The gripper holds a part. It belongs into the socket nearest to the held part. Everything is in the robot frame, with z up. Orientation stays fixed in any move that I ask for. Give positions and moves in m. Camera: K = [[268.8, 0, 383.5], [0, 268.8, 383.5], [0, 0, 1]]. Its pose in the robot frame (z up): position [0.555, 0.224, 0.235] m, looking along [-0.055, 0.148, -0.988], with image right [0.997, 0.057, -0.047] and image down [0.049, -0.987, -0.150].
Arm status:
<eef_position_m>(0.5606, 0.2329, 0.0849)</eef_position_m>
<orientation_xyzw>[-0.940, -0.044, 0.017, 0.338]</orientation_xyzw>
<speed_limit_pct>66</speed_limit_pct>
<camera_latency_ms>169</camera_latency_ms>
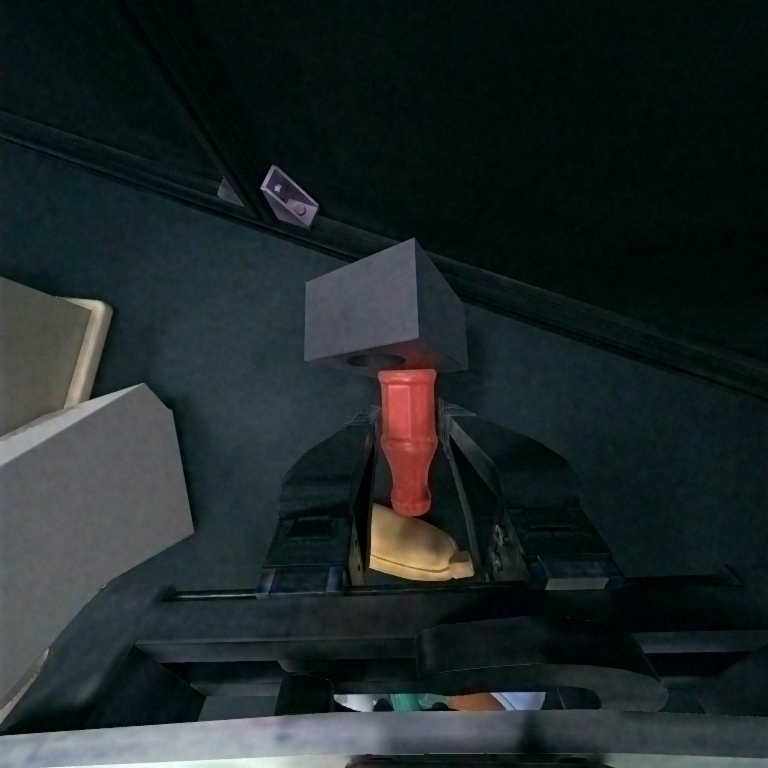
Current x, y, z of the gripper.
(0.5606, 0.2329, 0.0849)
